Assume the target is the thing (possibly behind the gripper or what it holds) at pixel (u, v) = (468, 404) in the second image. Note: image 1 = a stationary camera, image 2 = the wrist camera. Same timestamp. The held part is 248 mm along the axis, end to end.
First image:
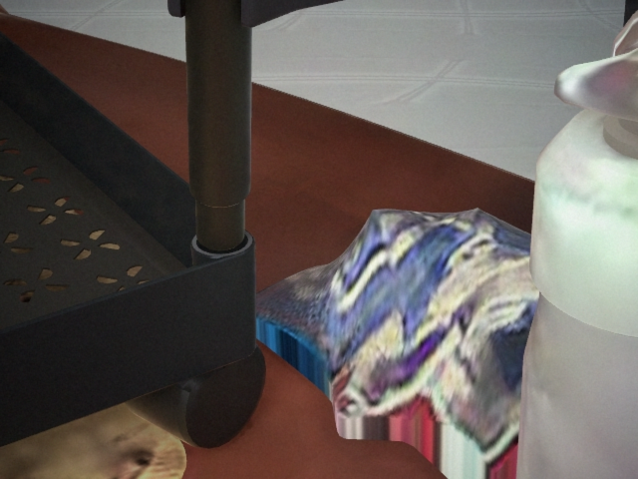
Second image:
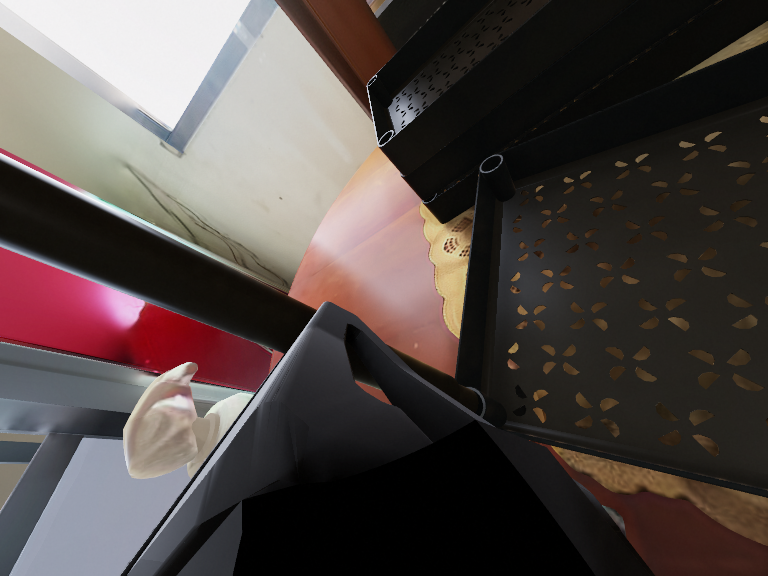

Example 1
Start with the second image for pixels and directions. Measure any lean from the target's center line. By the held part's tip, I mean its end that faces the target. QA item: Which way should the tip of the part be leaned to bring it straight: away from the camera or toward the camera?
The tip should be leaned 12° away from the camera.

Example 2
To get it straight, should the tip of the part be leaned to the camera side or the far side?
Lean it 12° to the far side.
